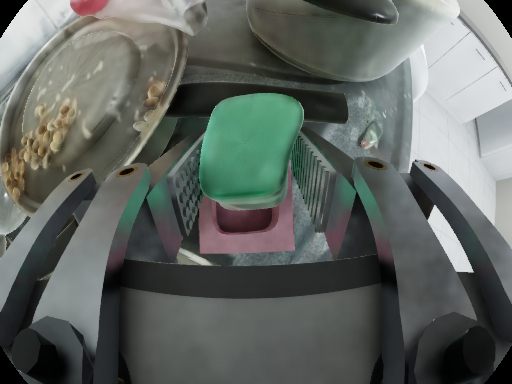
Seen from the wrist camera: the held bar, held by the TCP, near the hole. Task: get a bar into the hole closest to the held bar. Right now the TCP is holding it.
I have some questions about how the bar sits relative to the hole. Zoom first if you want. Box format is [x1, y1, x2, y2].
[160, 80, 350, 270]
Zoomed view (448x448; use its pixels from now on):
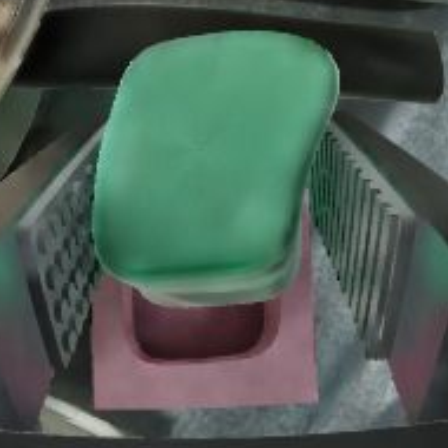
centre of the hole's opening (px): (202,270)
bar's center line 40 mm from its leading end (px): (214,152)
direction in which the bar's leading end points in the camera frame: [-0.01, 0.11, 0.99]
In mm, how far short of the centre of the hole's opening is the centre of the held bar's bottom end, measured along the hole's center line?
Can't tell exactly from nearly end-on: roughly 10 to 25 mm. A side view would settle it.
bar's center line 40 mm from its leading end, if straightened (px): (235,144)
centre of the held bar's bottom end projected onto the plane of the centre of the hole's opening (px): (212,226)
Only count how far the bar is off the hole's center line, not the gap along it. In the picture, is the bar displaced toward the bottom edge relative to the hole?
No
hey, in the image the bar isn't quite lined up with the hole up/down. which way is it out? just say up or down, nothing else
up
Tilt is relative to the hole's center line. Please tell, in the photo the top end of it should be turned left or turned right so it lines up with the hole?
right
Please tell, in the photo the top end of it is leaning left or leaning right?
left
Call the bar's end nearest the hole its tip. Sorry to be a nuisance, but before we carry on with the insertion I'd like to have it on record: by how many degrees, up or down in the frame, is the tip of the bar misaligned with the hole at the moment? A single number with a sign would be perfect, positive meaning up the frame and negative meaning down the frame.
+2°
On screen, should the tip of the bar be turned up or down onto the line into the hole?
down
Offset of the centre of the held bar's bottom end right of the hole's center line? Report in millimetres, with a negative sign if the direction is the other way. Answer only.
2.5
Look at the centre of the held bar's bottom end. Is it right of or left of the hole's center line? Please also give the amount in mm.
right, 2.5 mm
